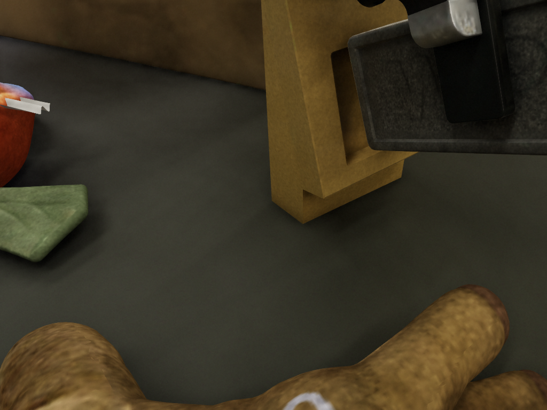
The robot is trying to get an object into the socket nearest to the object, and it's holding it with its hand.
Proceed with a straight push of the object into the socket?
Not yet. Swing the object's back end 9° toward the bottom of the picture, pivoting on its leading end. Move the object 7.2 mm toward the bottom of the picture. Then push it straight in.

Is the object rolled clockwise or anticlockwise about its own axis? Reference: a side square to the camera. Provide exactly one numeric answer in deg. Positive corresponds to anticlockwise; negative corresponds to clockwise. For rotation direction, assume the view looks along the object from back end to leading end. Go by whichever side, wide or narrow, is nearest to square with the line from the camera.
11

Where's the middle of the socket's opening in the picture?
(366, 102)

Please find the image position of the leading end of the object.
(378, 87)

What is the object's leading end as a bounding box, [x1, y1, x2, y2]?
[343, 26, 409, 148]

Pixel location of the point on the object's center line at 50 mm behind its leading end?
(476, 75)

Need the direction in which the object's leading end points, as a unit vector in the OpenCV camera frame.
[-0.53, -0.13, 0.84]

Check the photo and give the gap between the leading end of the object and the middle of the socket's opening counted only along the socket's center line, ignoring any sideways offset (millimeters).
8.4 mm

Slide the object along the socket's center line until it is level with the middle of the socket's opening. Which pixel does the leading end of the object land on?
(366, 86)
